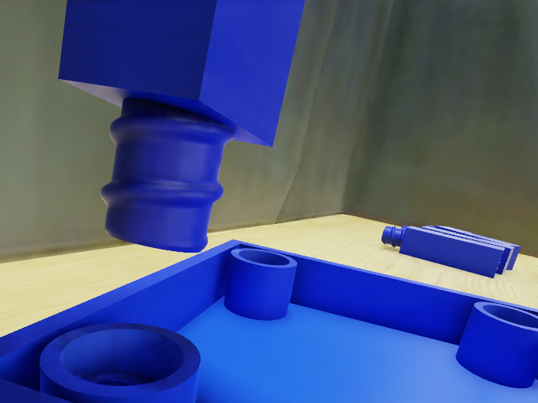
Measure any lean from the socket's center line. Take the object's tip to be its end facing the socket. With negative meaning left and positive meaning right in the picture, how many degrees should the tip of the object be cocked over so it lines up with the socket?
5°
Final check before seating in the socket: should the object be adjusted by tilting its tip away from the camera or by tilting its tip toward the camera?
It should be adjusted by tilting its tip 6° away from the camera.
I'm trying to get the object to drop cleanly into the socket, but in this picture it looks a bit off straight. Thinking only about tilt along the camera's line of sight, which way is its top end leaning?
Away from the camera
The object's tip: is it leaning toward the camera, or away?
toward
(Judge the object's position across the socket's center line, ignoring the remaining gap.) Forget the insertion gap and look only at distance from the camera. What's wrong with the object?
Too far from the camera.
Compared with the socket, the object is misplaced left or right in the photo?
Right
